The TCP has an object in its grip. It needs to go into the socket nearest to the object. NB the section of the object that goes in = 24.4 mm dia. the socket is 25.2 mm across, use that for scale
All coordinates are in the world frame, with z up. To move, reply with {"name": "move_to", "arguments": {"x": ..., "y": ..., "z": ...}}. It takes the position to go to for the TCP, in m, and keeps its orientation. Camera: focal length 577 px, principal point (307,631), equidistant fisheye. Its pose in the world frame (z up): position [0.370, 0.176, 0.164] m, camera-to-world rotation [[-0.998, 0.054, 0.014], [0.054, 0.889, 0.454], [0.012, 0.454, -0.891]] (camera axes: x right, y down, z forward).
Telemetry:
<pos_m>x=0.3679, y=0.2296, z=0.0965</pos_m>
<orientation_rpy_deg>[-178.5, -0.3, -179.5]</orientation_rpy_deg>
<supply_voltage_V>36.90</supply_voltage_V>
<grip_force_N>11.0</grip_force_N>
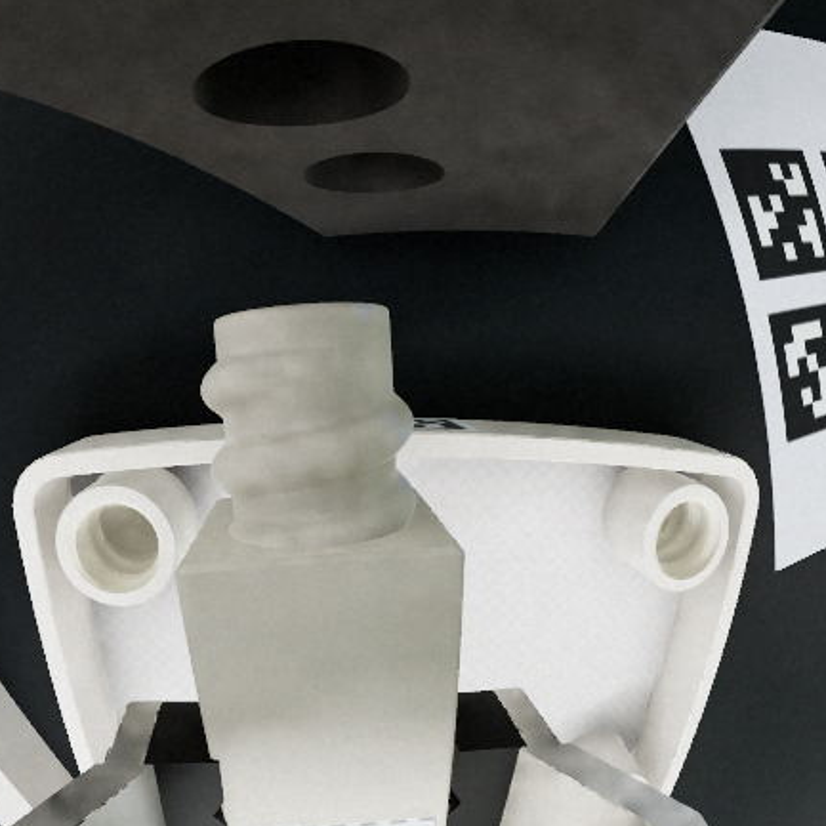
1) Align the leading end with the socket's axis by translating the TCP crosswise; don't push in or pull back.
{"name": "move_to", "arguments": {"x": 0.3662, "y": 0.2296, "z": 0.0961}}
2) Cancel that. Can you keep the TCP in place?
{"name": "move_to", "arguments": {"x": 0.3679, "y": 0.2296, "z": 0.0965}}
